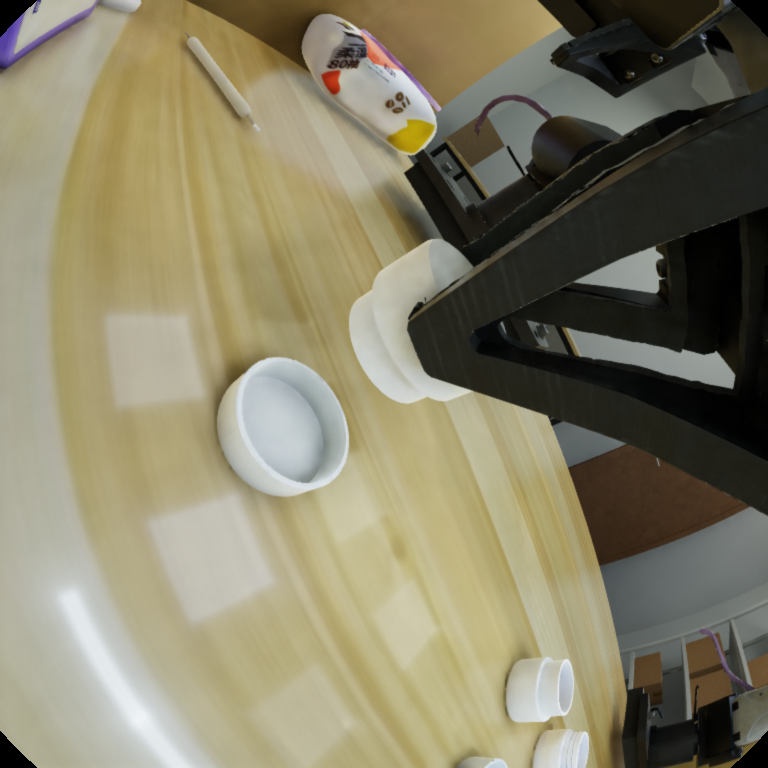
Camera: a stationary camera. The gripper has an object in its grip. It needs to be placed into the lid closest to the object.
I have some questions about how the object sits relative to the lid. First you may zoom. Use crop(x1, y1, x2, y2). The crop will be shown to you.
crop(190, 210, 540, 560)
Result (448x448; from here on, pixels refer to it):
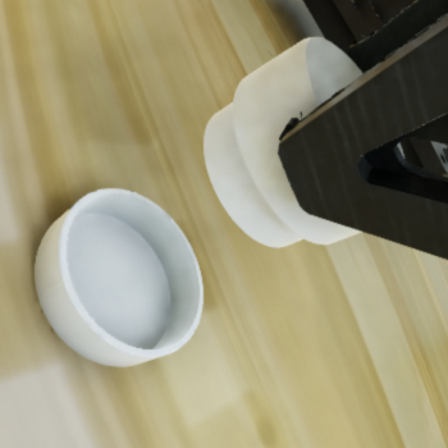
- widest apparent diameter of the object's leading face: 150 px
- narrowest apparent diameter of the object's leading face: 79 px
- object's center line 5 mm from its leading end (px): x=278, y=165
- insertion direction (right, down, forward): [-0.75, 0.41, 0.53]
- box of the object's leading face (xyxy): [203, 109, 302, 247]
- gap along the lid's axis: 21.4 mm

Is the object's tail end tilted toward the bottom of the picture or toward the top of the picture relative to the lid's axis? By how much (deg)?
down, 3°
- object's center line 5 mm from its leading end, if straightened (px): x=278, y=163
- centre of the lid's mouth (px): x=139, y=268
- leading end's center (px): x=258, y=175

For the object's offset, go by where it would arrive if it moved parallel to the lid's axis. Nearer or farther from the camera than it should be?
farther

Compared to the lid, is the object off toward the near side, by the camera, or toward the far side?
Toward the far side, 18.6 mm.
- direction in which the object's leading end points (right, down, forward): [-0.74, 0.34, 0.58]
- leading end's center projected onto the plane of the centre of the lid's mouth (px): x=183, y=221
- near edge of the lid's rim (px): x=81, y=304
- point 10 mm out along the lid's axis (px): x=173, y=248

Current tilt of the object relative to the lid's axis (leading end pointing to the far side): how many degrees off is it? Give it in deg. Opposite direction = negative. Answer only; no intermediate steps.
4
